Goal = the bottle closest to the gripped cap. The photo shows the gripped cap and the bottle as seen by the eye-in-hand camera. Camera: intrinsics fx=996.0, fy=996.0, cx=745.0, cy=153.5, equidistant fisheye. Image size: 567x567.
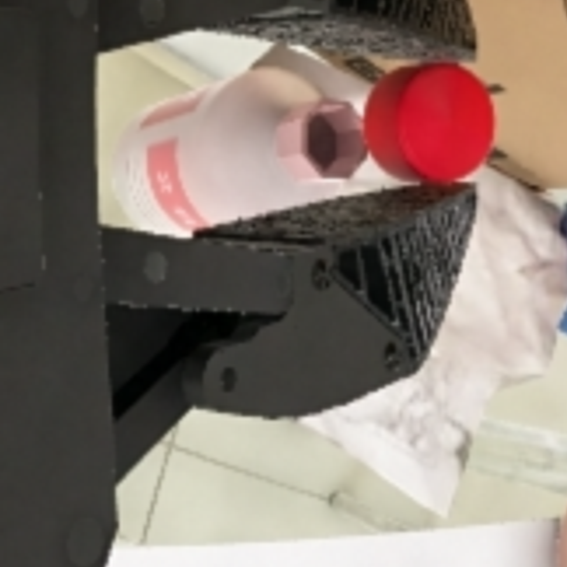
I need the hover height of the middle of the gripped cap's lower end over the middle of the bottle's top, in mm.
26.0 mm
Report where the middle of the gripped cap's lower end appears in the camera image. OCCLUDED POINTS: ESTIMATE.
[410, 124]
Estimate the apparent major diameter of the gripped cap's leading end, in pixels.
117 px
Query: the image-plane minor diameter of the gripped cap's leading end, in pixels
99 px
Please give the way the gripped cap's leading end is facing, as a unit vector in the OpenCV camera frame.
[-0.76, 0.00, 0.65]
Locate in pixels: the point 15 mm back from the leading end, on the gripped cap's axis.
[449, 122]
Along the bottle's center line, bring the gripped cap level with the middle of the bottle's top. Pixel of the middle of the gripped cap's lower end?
[344, 136]
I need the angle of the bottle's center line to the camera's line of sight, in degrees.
32°
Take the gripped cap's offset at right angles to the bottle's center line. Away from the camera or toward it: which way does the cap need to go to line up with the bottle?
toward
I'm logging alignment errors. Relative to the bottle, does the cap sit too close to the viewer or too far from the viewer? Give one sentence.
It sits too far from the viewer.
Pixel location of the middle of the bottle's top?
[335, 138]
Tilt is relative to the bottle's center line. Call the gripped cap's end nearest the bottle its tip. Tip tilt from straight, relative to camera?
6° away from the camera.
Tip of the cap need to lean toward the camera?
Yes
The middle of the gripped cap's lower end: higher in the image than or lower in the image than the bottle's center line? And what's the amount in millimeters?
higher, 0.1 mm
